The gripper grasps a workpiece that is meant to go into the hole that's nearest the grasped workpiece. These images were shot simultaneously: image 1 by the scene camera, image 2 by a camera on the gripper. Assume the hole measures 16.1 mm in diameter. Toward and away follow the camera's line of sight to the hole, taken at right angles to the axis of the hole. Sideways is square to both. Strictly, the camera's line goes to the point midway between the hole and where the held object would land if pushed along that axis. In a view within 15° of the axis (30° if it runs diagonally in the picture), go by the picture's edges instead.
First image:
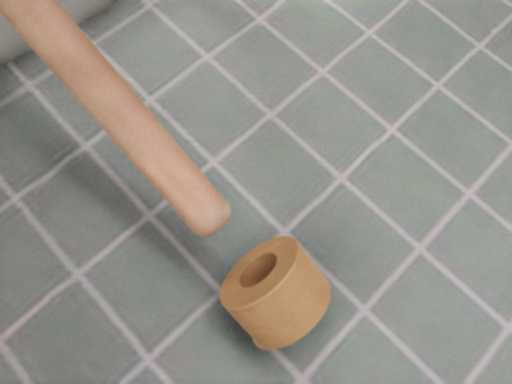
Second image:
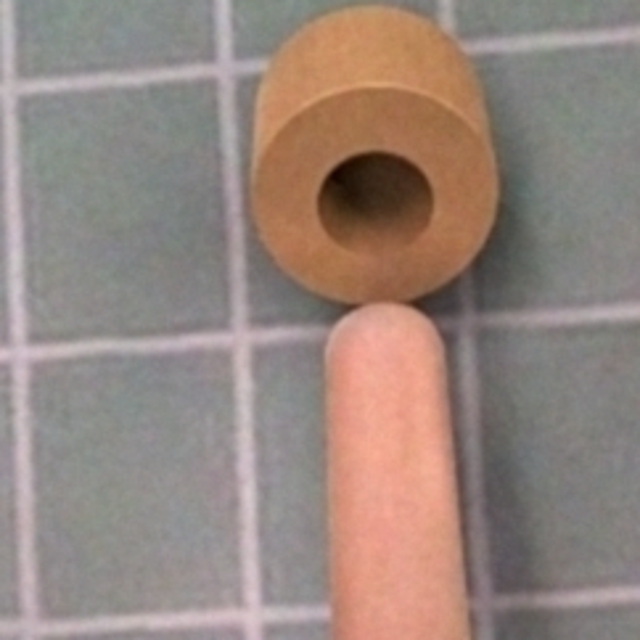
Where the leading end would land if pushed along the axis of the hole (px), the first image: [251, 265]
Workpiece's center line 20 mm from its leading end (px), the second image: [390, 453]
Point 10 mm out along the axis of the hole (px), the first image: [240, 249]

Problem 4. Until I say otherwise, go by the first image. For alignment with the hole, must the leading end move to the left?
No

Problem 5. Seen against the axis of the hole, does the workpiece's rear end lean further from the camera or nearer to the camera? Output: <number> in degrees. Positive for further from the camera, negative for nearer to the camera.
+6
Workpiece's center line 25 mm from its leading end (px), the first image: [170, 171]
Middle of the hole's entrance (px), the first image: [257, 269]

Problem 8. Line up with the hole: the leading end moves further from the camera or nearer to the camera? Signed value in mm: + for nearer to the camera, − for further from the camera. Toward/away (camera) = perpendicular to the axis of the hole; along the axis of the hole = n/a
+5.7
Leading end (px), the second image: [383, 332]

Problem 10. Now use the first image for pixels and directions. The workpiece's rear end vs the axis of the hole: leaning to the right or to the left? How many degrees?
Left, 1 degree
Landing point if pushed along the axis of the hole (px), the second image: [377, 241]
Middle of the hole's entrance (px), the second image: [375, 205]
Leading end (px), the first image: [218, 226]
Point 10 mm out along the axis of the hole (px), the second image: [378, 249]
